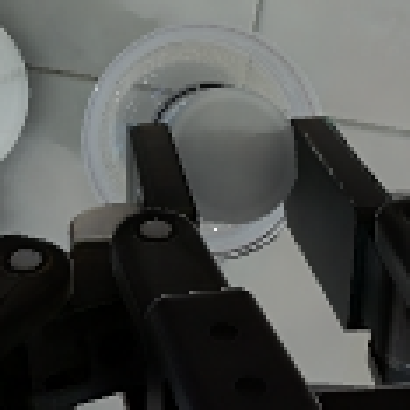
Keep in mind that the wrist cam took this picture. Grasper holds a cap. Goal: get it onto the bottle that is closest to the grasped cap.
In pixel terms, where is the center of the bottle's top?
[211, 145]

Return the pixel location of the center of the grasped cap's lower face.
[217, 158]

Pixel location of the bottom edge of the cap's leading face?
[219, 226]

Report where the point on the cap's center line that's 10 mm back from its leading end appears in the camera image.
[228, 155]

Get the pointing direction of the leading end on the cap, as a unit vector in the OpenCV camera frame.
[-0.03, 0.13, 0.99]

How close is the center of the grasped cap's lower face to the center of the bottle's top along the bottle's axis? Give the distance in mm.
Hard to tell when looking along the axis: roughly 0 to 18 mm. A look from the side would settle it.

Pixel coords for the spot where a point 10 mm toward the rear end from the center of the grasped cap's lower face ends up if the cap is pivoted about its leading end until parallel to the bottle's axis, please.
[220, 160]

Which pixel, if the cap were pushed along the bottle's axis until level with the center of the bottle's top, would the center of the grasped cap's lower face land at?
[214, 155]

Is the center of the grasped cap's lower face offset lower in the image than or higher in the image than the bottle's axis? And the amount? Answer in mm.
Lower, 2.0 mm
